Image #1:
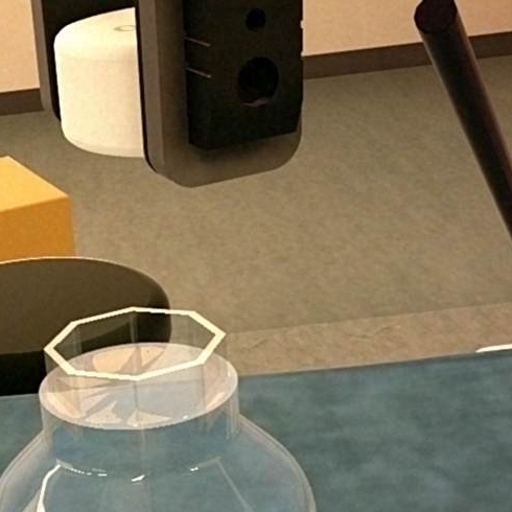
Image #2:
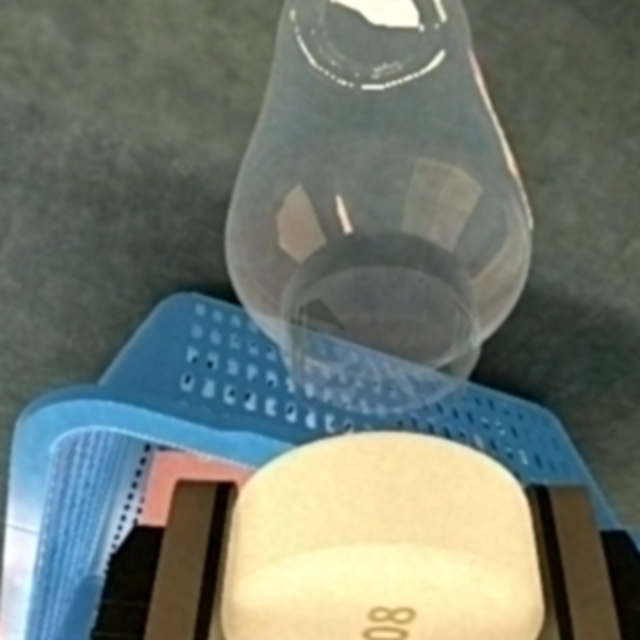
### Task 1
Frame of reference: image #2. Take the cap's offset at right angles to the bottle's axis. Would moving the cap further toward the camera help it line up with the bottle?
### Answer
No

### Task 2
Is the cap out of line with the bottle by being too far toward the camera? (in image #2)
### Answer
Yes

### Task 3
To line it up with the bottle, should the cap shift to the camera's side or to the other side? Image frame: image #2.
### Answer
the other side
